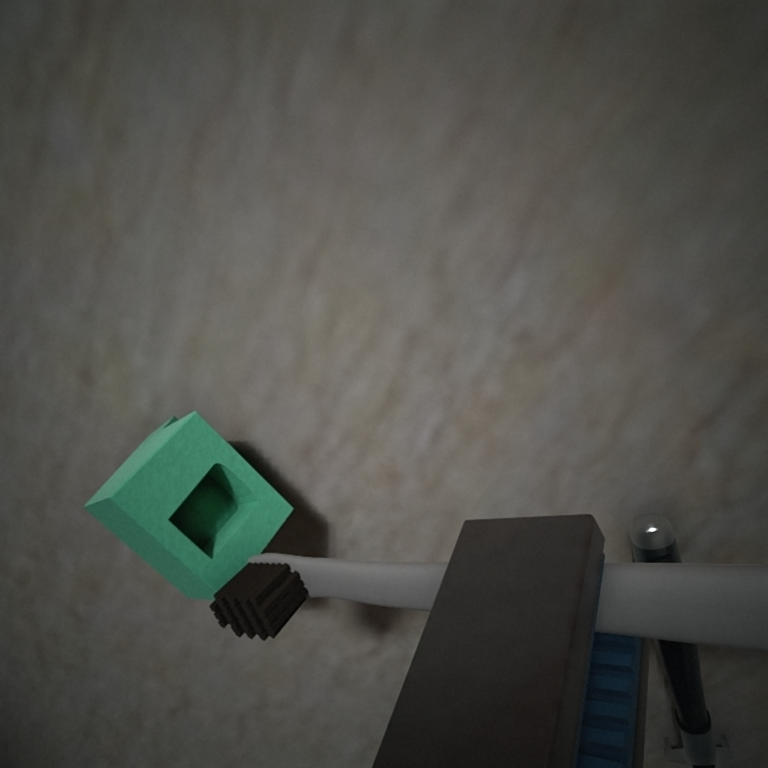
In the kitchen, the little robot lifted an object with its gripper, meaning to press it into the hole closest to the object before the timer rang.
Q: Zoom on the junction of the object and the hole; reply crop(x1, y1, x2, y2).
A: crop(80, 358, 490, 768)
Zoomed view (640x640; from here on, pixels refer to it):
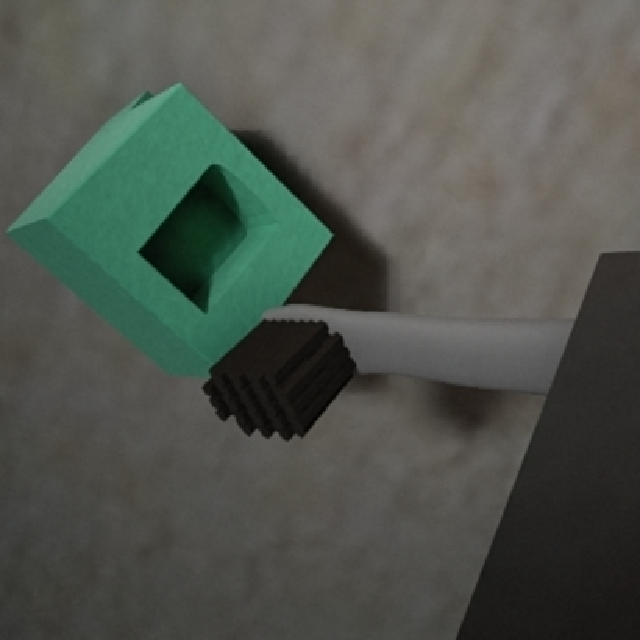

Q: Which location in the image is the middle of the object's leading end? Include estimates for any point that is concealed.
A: (241, 366)

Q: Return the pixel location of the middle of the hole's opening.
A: (213, 235)

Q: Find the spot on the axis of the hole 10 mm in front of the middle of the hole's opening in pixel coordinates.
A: (236, 230)

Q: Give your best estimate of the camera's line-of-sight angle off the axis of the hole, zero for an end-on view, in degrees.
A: 23°

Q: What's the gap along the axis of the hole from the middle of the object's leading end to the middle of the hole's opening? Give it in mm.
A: 10 mm

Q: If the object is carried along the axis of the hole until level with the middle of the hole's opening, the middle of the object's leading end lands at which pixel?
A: (215, 364)

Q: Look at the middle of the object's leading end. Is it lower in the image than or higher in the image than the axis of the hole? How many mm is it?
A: Lower, 22 mm

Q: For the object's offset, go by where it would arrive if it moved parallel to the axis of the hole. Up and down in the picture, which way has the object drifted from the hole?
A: Down

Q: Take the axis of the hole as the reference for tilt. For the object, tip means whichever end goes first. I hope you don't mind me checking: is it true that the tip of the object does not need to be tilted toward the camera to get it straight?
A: Yes

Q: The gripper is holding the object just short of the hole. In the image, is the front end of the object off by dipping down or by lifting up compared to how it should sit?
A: up

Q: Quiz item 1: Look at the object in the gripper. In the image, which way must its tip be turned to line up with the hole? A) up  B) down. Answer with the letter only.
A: B

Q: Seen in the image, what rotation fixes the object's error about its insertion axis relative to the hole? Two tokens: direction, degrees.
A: anticlockwise 14

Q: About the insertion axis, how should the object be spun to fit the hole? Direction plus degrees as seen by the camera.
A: CCW 14°
